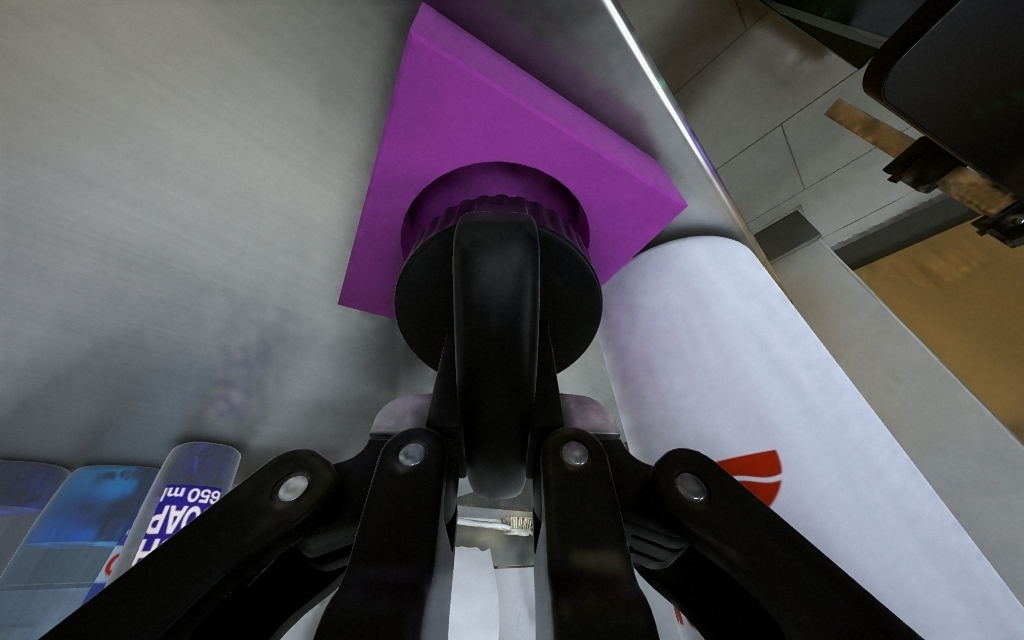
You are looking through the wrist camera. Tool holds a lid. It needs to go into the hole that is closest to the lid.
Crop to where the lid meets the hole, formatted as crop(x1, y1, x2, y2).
crop(240, 20, 750, 530)
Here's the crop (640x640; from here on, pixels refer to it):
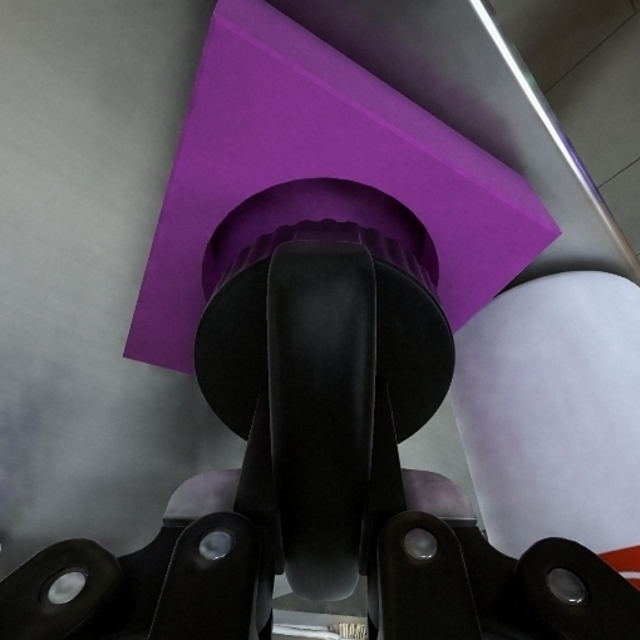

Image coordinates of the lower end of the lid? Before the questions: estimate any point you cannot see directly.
(327, 334)

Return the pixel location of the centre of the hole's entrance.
(322, 292)

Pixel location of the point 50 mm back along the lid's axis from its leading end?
(323, 459)

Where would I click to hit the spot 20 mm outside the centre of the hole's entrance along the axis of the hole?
(325, 340)

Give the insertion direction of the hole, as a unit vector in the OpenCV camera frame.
[-0.07, -0.79, 0.62]

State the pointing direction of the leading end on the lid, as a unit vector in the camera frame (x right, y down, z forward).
[-0.01, -0.60, 0.80]

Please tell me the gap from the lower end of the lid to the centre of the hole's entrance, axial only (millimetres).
10 mm

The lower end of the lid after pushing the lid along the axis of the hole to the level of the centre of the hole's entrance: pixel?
(325, 312)

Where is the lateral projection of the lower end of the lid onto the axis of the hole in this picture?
(323, 315)

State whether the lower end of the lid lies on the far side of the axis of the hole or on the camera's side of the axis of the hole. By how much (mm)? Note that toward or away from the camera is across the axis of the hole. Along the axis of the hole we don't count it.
far side, 8 mm

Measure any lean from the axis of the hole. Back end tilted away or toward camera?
toward

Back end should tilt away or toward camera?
away

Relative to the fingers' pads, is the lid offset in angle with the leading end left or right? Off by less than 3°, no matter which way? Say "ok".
ok

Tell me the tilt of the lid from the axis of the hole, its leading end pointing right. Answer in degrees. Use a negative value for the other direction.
3

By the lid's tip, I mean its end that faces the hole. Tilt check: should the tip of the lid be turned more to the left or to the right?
left
